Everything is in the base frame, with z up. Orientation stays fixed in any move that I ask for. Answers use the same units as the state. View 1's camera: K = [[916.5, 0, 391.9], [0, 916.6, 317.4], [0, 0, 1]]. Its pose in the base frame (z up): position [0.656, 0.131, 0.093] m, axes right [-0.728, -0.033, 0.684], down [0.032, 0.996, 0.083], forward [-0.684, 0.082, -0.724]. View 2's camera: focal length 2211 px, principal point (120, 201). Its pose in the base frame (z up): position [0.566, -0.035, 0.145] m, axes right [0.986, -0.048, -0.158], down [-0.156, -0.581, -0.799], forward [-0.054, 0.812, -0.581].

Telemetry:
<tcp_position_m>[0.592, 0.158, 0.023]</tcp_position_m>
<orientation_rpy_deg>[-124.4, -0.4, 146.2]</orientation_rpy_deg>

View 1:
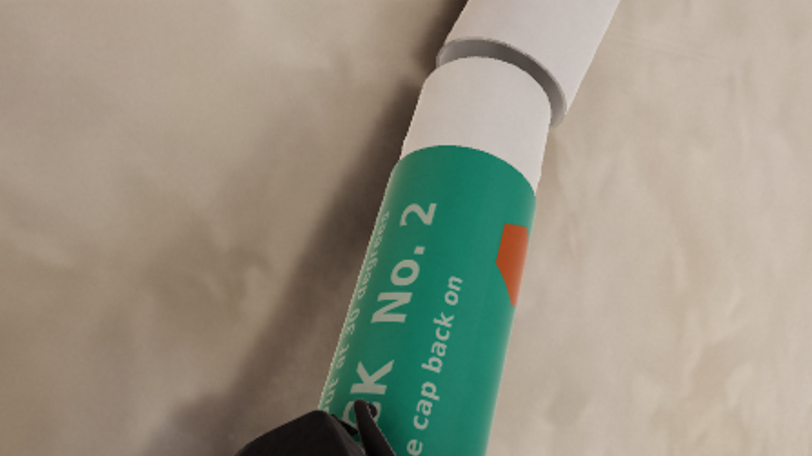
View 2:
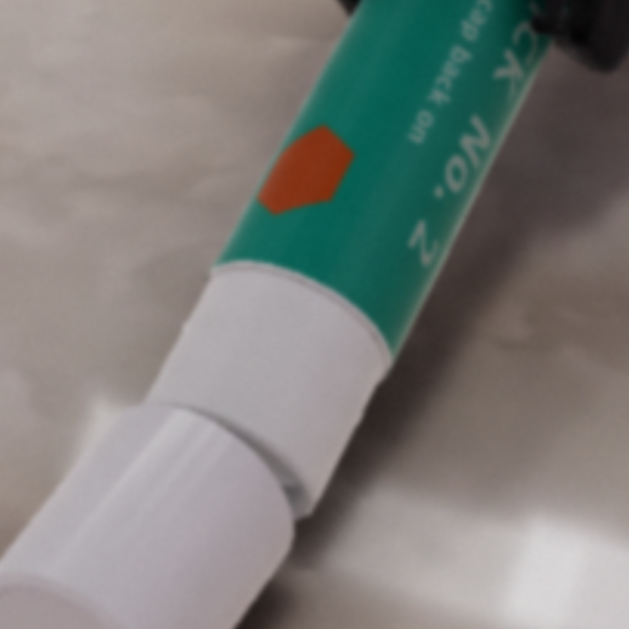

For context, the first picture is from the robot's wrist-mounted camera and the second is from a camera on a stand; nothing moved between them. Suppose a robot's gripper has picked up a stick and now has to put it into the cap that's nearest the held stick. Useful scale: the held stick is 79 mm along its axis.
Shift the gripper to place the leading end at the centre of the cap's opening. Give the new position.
[0.589, 0.155, 0.023]
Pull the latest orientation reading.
[-124.4, -0.4, 146.2]
